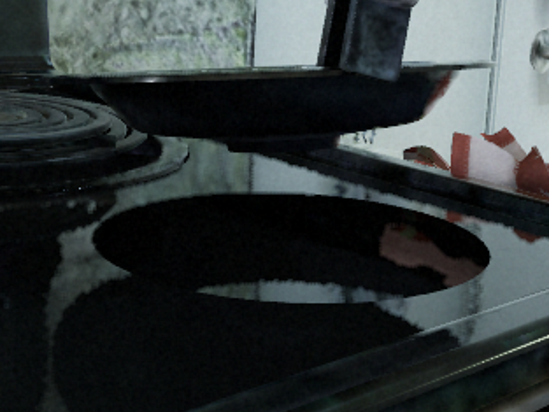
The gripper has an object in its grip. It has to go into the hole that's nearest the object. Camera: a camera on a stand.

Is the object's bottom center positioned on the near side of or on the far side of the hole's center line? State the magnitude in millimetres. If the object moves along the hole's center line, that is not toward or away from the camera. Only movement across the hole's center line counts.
Can't tell exactly from this view: somewhere between 3.0 mm to the far side and 16.0 mm to the far side. I'd look again from closer, or from another side.
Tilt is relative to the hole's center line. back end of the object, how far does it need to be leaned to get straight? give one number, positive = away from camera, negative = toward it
-6.5°
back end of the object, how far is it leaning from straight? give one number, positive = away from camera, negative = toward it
+6.5°
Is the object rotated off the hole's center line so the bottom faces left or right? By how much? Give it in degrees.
Right, 6.1°
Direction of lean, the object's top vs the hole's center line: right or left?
Left
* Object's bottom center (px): (284, 147)
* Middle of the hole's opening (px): (296, 240)
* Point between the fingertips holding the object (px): (356, 76)
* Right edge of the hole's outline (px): (488, 249)
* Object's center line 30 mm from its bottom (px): (279, 78)
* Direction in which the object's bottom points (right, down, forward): [0.03, 0.98, 0.18]
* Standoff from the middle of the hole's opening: 39.1 mm
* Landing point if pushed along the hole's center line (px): (280, 233)
